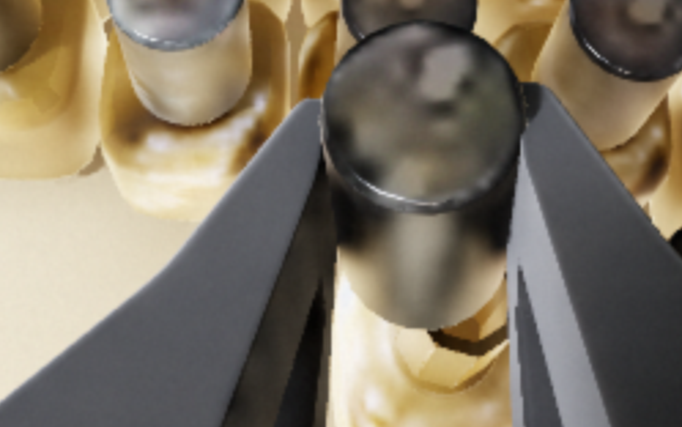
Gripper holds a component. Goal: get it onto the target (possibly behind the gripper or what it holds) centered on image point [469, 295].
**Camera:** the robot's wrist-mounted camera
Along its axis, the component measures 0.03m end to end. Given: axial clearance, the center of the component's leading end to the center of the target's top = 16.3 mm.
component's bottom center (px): (423,245)
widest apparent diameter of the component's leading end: 171 px
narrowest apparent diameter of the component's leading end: 169 px
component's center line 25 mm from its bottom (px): (423,133)
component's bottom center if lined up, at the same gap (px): (489,264)
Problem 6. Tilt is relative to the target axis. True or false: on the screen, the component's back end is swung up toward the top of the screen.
True
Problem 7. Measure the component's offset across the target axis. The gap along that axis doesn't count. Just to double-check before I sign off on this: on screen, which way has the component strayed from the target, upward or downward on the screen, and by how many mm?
Upward, 1.6 mm
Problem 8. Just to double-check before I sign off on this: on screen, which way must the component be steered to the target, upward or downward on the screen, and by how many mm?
Downward, 1.6 mm
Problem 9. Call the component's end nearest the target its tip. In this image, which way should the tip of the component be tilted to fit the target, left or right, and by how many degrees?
Left, 5 degrees
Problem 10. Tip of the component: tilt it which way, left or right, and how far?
5° to the left
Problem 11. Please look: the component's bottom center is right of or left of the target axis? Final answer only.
left
